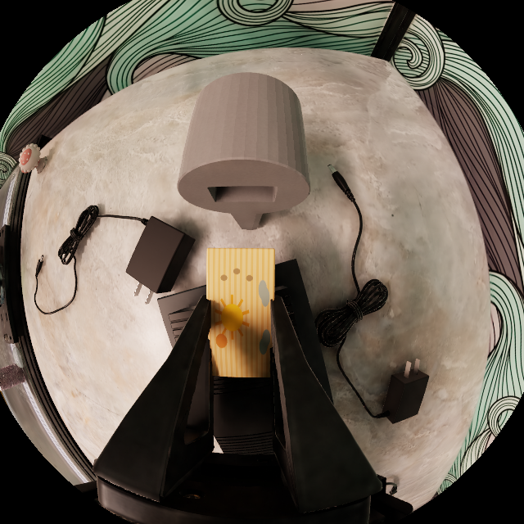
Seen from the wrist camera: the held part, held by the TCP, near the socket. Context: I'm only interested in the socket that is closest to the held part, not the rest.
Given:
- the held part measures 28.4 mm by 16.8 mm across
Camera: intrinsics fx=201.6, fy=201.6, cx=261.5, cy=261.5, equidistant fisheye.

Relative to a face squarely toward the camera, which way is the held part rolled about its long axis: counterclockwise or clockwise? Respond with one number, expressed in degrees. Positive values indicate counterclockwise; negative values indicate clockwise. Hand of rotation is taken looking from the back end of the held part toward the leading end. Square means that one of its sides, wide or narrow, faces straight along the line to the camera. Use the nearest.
+4
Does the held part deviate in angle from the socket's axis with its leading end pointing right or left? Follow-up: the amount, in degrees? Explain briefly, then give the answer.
Leading end at [241, 249]
50 mm back along its center line: [241, 354]
If it were straight, that would be at [242, 357]
The difference has a component of 0.0 px left
At about 2.12 px/mm, that's 0.0 / 2.12 = 0.0 mm
Its back end leans asin(0.0 / 50) = 0° that way
Answer: 0°
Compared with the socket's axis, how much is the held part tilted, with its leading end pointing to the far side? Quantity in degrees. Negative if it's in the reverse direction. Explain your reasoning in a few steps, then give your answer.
If it were straight, the held part would be seen about 82° from end-on
It's seen about 85° from end-on
Its back end leans 85 - 82 = 3° to the far side, so its leading end points to the near side
Answer: -3
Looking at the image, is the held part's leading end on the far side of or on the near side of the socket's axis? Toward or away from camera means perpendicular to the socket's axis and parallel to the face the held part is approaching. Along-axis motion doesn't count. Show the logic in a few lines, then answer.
Leading end at [241, 249], socket at [243, 194]
Gap along the axis ≈ 24.5 mm
Pushed straight in, it lands at [243, 198]
Its miss has a component of 3.8 px to the far side
Scale that way ≈ 0.83 px/mm
Offset = 3.8 / 0.83 = 4.6 mm
Answer: Far side
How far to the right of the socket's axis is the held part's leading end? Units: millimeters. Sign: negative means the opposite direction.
-0.1
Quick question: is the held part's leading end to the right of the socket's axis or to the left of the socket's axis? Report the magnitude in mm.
Left, 0.1 mm
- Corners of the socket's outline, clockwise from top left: [206, 187], [278, 186], [274, 202], [215, 202]
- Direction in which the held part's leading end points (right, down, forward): [0.01, -1.00, 0.02]
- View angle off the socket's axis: 67°
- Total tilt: 3°
